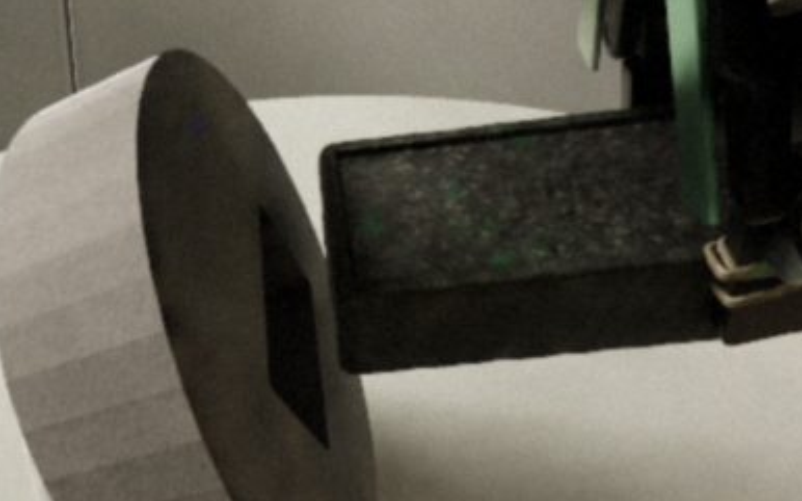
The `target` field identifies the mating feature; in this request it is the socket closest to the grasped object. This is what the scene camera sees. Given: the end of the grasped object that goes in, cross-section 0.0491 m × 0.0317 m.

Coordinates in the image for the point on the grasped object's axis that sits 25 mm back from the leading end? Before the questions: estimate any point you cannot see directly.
[430, 249]

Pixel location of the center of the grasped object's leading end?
[327, 260]

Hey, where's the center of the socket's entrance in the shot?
[293, 325]

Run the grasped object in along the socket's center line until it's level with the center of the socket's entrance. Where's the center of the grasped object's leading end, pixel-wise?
[292, 272]

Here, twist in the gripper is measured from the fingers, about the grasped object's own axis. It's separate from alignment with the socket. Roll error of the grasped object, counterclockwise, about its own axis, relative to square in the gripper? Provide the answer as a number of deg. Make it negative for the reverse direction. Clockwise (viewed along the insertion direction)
8

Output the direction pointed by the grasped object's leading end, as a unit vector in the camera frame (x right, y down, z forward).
[-0.99, 0.10, 0.06]

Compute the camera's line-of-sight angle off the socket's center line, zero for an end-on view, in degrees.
74

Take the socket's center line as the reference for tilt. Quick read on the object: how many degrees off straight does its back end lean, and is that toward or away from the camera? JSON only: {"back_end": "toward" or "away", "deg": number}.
{"back_end": "away", "deg": 13}

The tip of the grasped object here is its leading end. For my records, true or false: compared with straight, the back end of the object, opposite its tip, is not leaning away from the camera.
False

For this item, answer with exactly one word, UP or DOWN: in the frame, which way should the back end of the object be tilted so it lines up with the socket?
UP

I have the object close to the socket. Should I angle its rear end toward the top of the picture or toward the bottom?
Top

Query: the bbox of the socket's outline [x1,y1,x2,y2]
[257, 199, 330, 453]

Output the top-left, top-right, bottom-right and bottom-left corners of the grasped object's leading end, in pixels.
[315, 146], [333, 293], [338, 374], [322, 237]

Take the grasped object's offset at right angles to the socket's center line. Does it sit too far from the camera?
Yes.

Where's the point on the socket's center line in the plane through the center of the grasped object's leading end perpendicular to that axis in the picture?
[331, 313]
